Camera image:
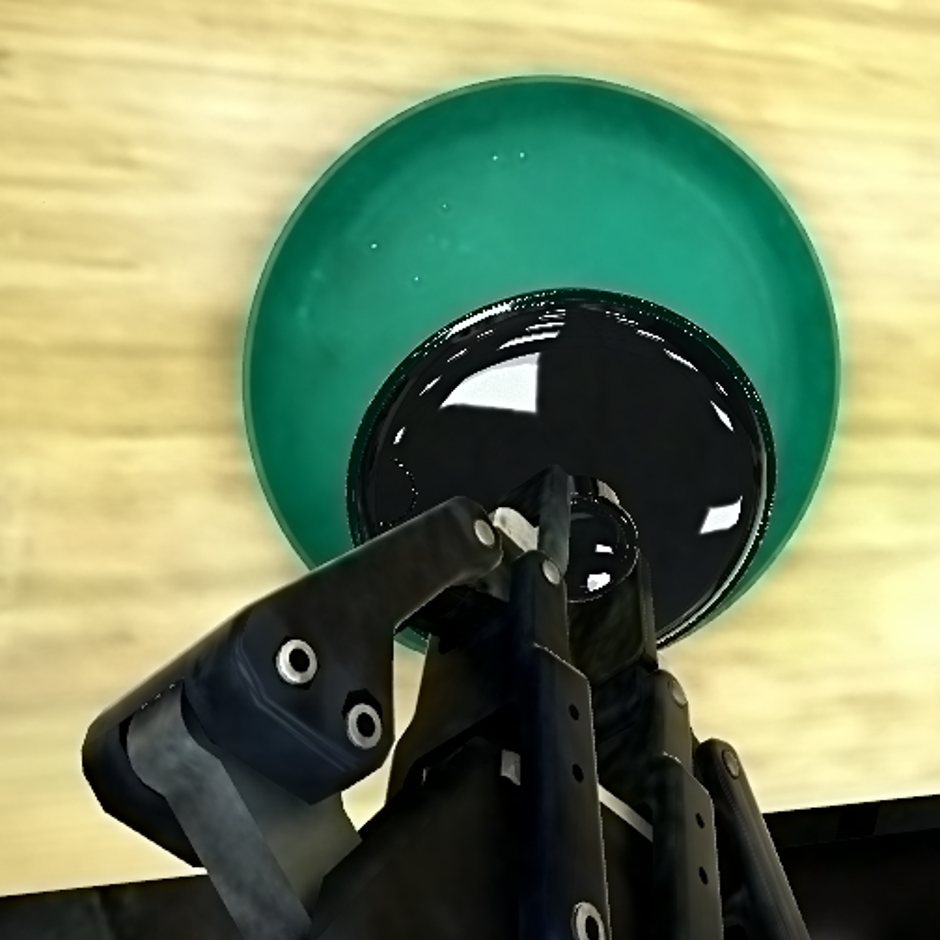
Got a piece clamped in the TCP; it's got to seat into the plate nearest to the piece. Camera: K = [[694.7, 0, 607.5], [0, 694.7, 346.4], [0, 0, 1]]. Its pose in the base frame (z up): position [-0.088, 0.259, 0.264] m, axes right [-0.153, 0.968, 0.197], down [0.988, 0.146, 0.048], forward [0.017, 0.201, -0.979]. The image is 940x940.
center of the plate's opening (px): (567, 381)
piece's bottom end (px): (570, 496)
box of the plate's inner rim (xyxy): [250, 84, 834, 670]
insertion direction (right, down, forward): [-0.20, -0.05, 0.98]
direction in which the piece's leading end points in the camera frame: [-0.14, -0.29, 0.95]
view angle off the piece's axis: 30°
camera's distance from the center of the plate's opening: 21.4 cm
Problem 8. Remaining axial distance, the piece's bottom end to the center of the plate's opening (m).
Hard to tell when looking along the axis: about 0.0140 to 0.0370 m. A look from the side would settle it.
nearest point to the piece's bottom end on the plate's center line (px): (575, 387)
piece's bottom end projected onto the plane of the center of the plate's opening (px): (562, 482)
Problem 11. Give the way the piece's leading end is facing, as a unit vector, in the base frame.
[-0.25, 0.01, -0.97]
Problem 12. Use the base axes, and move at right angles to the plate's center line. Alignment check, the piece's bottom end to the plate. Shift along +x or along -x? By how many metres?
-x, 0.0309 m
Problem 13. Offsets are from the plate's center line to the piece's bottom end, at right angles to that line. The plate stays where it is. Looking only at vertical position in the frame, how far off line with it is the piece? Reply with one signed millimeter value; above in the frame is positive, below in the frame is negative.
-31.0 mm
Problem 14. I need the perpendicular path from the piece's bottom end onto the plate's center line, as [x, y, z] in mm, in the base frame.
[-30.9, -3.2, 0.0]
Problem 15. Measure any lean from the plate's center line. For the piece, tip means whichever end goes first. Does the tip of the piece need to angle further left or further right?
Further left
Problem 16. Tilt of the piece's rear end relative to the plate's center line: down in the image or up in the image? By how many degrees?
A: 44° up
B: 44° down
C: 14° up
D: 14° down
D
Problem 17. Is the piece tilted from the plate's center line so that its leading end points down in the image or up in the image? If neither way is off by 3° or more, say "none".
up
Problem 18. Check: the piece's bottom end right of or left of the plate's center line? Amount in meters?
left, 0.0016 m
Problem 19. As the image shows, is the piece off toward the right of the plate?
No
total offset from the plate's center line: 0.0311 m
